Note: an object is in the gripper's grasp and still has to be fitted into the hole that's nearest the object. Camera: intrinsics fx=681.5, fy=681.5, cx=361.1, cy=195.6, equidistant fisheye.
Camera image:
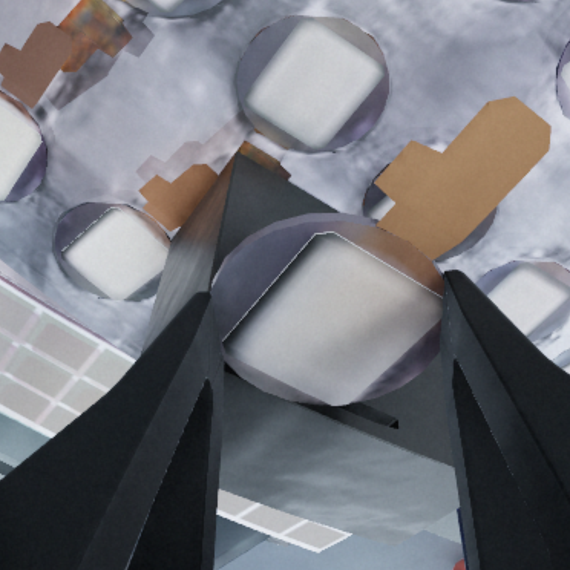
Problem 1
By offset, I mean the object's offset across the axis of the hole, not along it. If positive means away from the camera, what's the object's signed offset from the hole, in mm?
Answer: -19.7 mm
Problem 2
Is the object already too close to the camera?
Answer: Yes
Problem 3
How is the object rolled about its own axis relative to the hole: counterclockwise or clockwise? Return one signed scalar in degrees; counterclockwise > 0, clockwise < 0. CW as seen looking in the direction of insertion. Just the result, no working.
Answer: -2
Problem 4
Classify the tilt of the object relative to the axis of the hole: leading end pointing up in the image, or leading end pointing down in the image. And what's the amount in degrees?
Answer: Down, 2 degrees
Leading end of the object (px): (267, 388)
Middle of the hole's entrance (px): (323, 393)
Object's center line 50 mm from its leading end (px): (437, 201)
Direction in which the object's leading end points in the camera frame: [-0.58, 0.70, 0.41]
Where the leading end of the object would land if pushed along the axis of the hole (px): (248, 405)
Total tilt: 2 degrees
